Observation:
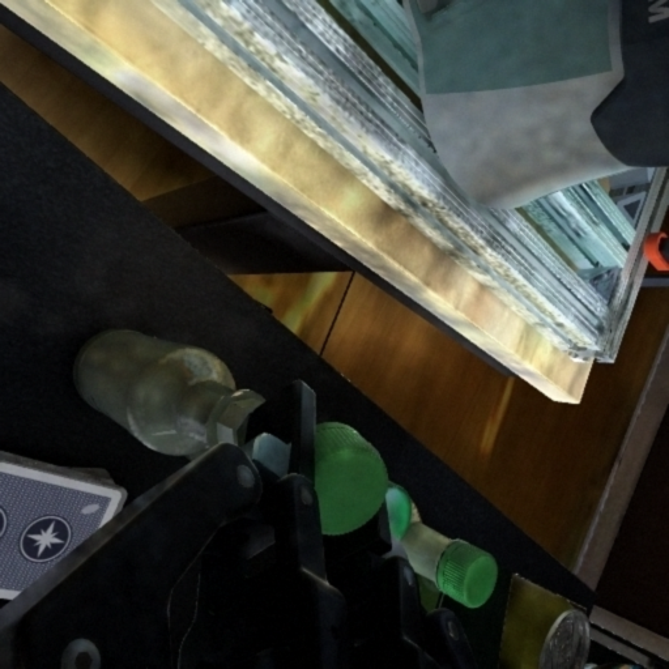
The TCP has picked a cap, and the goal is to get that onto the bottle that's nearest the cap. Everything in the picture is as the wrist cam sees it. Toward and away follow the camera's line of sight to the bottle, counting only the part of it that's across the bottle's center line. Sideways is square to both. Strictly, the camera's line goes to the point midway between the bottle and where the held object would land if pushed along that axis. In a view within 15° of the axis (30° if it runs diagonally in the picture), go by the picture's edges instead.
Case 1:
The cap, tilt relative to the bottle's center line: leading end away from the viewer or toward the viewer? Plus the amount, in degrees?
7.5° away

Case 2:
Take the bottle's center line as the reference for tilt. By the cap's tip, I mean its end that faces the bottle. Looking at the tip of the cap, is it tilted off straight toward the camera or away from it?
Away

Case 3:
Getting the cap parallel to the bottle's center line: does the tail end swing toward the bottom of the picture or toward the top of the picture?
up

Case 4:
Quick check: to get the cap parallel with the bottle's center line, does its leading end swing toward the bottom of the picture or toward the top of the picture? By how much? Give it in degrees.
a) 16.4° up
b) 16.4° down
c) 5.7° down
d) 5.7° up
b
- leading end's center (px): (324, 464)
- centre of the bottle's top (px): (259, 435)
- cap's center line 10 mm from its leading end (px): (337, 482)
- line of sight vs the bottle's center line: 32.9°
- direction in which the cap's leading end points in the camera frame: [-0.37, -0.28, 0.89]
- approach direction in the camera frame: [-0.60, -0.09, 0.80]
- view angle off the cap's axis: 35.8°
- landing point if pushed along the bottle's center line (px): (259, 435)
